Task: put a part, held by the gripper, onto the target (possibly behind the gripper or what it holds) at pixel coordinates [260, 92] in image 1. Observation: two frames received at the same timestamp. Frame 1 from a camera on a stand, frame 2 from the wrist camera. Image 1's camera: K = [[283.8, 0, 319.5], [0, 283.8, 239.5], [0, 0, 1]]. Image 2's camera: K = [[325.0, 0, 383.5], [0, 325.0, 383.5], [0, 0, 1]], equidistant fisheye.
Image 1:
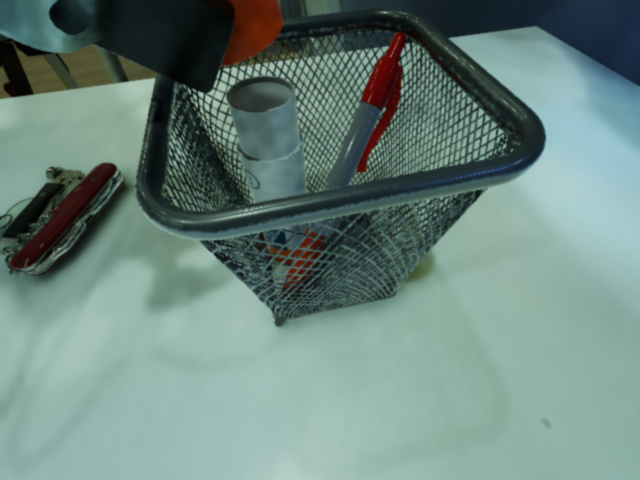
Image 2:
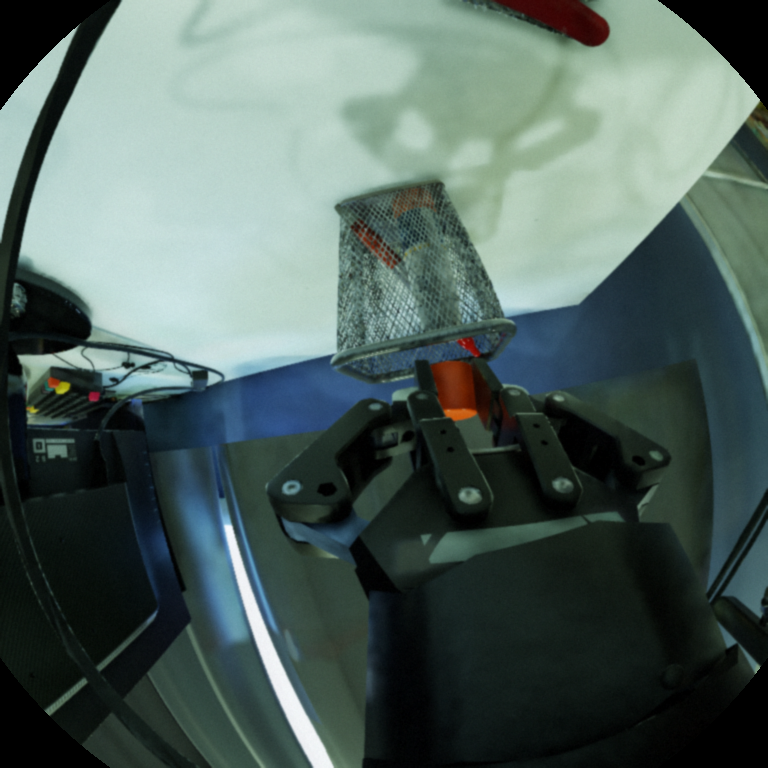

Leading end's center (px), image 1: (238, 35)
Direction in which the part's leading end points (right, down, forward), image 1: [0.21, 0.43, 0.88]
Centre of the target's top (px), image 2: (445, 339)
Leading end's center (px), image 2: (447, 370)
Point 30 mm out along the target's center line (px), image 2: (455, 392)
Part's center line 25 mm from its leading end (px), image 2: (452, 415)
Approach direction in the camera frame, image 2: [-0.17, -0.98, 0.12]
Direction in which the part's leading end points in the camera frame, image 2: [-0.03, -0.95, 0.32]
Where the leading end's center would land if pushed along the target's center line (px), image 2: (441, 338)
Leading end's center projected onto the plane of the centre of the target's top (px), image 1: (252, 96)

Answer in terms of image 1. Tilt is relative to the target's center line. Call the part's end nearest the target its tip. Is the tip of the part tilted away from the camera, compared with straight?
Yes

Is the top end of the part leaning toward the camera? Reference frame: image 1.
Yes

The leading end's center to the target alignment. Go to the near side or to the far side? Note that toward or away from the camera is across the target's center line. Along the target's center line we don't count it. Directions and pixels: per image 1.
Far side

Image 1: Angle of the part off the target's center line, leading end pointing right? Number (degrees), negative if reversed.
+13

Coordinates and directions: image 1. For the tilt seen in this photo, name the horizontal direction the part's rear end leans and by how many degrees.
Left, 13°

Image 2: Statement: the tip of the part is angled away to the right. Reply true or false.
true

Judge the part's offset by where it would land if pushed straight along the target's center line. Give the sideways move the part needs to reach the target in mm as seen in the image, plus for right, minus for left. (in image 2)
+2 mm

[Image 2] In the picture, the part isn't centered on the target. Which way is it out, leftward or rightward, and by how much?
Leftward, 2 mm
